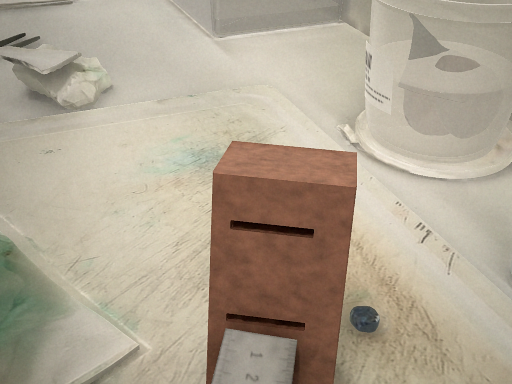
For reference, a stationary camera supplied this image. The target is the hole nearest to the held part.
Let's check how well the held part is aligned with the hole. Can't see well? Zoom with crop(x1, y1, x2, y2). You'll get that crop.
crop(170, 214, 340, 384)
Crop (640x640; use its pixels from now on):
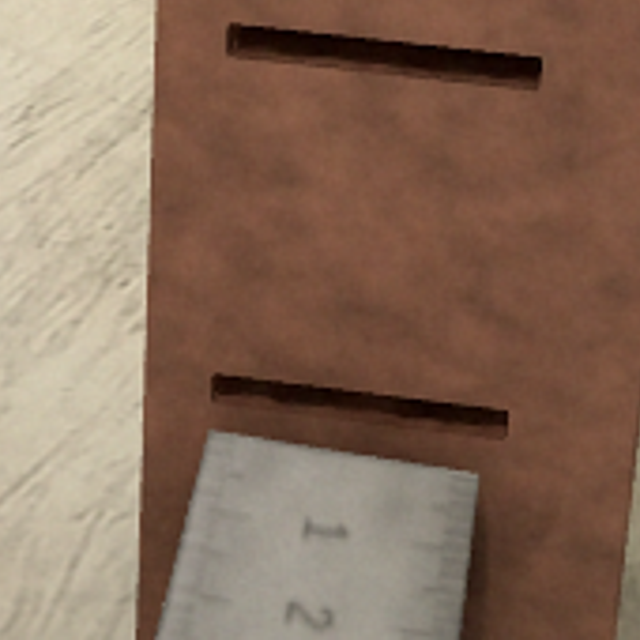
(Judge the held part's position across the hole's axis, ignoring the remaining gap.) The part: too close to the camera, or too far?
Too far
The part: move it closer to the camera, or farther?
Closer
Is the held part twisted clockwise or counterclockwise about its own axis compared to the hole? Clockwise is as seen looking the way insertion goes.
clockwise
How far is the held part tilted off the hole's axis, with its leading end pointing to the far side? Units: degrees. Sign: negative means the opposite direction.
-10
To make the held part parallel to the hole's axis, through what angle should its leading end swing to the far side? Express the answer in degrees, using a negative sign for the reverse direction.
10
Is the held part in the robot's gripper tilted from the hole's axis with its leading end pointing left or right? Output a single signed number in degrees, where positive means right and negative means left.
-2
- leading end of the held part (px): [343, 455]
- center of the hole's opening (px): [358, 407]
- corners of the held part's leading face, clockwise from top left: [210, 429], [478, 473], [477, 481], [209, 437]
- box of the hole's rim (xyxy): [211, 373, 509, 441]
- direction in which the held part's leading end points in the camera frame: [0.14, -0.51, 0.85]
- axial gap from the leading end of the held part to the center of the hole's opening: 1.7 mm
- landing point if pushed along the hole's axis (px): [345, 444]
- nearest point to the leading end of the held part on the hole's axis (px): [356, 417]
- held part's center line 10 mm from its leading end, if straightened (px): [327, 518]
